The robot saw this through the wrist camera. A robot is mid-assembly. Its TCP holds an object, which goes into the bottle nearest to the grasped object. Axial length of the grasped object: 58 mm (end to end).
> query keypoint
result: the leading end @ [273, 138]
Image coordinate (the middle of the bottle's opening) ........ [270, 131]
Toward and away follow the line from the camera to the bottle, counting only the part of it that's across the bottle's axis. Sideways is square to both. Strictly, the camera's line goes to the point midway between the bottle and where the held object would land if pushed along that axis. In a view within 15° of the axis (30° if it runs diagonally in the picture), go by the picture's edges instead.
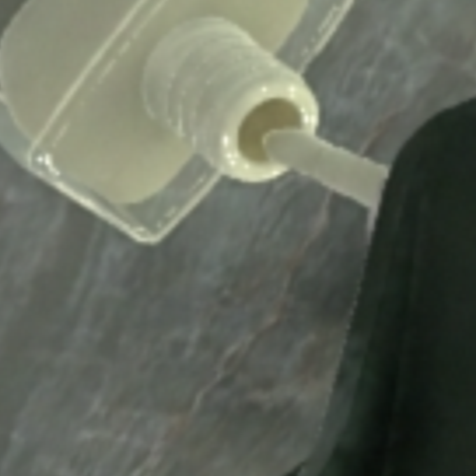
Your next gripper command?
Tilt the object's tail end 7° toward the bottom of the picture and 6° away from the viewer, pivoting on its leading end. Then push it straight in.

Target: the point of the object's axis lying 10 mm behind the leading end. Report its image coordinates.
[330, 165]

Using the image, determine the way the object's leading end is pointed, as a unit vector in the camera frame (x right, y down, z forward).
[-0.60, -0.27, 0.75]

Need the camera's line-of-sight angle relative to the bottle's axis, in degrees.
40

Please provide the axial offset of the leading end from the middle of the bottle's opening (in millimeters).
1.2

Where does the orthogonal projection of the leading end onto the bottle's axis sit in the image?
[276, 136]

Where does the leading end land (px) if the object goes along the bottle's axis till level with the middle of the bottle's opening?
[266, 133]

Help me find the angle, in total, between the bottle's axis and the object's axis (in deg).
9
